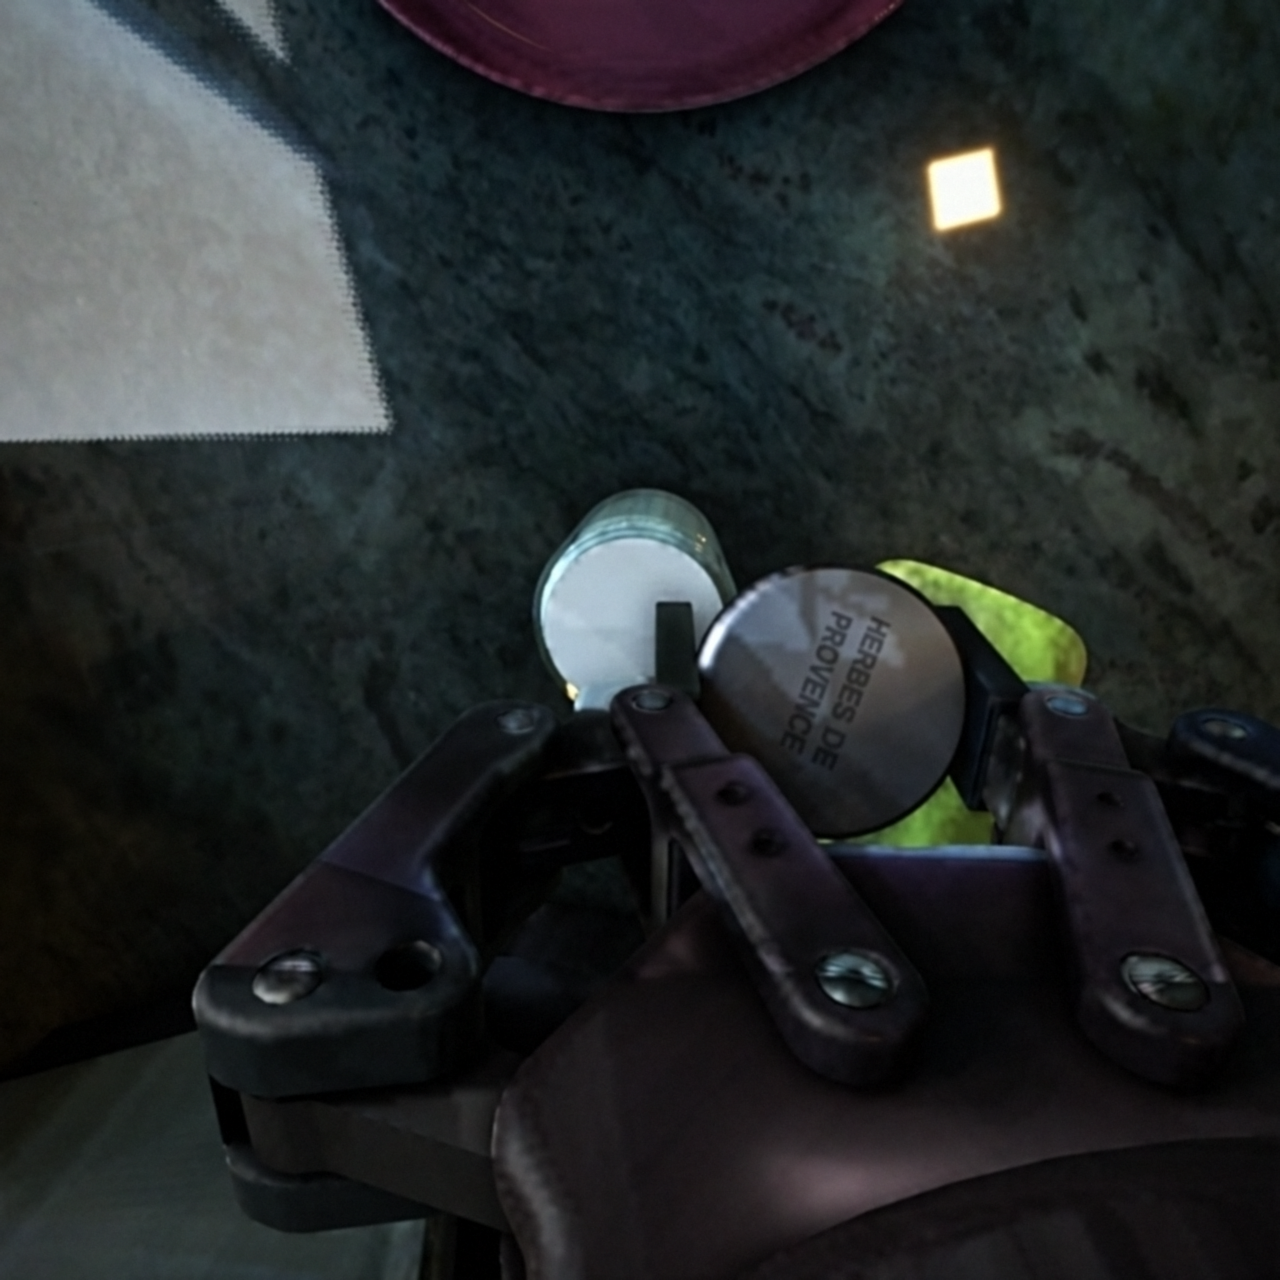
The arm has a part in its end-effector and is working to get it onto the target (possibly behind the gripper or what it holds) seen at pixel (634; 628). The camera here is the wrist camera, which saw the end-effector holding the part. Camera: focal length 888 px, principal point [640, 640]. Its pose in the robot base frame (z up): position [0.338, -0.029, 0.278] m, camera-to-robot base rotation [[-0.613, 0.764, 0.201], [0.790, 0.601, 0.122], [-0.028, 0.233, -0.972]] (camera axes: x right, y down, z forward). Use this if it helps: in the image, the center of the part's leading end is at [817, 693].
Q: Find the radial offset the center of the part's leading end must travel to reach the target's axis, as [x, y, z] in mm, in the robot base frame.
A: [15.7, -29.4, 0.0]
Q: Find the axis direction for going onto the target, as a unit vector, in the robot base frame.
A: [0.00, 0.00, -1.00]
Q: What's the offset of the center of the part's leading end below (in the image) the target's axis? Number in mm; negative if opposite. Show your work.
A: Leading end at [817, 693], target at [634, 628]
Gap along the axis ≈ 25.9 mm
Pushed straight on, it lands at [795, 656]
Its miss has a component of 27.0 px down in the image
Scale that way ≈ 4.79 px/mm
Offset = 27.0 / 4.79 = 5.6 mm
Final answer: 5.6
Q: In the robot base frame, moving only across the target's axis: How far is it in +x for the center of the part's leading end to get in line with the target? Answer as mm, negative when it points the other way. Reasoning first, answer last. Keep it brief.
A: Move right ≈ -32.8 mm, along [-0.61, 0.79, 0.00]
Move down in the image ≈ -5.6 mm, along [0.79, 0.61, 0.00]
x: -32.8 × -0.61 + -5.6 × 0.79 = 15.6 mm
Final answer: 15.6
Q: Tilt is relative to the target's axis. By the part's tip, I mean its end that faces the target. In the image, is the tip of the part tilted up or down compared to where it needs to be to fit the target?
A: down
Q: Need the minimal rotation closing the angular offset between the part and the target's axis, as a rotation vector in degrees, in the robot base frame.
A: [-8, 10, 0]
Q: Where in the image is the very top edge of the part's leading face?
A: [818, 564]
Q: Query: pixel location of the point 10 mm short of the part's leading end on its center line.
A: [827, 697]
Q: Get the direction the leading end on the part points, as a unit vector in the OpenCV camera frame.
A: [0.02, -0.01, 1.00]
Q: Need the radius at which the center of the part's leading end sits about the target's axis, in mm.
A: 33.3 mm
